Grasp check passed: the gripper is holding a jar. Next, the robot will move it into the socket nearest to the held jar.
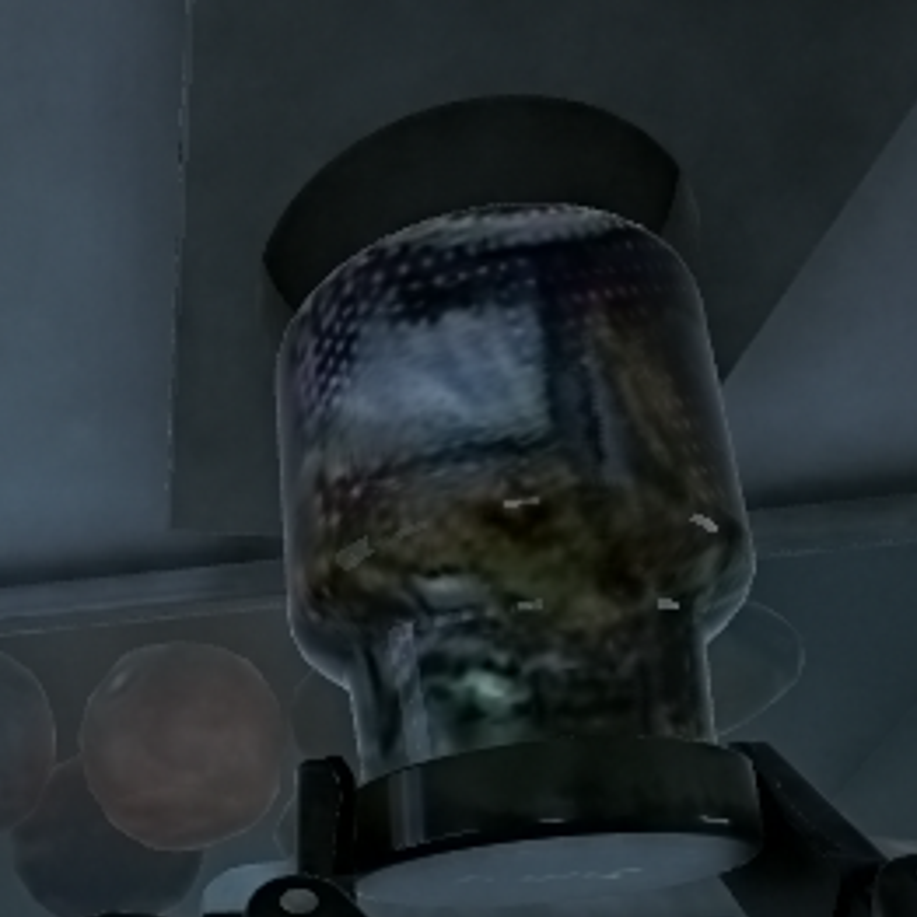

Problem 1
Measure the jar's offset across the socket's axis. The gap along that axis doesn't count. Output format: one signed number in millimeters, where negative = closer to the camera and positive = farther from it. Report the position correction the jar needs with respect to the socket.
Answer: -5.2

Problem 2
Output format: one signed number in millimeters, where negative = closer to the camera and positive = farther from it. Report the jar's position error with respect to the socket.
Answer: 5.2

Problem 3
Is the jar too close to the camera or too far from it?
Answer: Too far

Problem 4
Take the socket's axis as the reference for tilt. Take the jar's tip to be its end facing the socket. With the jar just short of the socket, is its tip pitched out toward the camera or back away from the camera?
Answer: Out toward the camera

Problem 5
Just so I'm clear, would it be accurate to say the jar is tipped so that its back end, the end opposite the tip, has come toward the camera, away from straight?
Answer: No
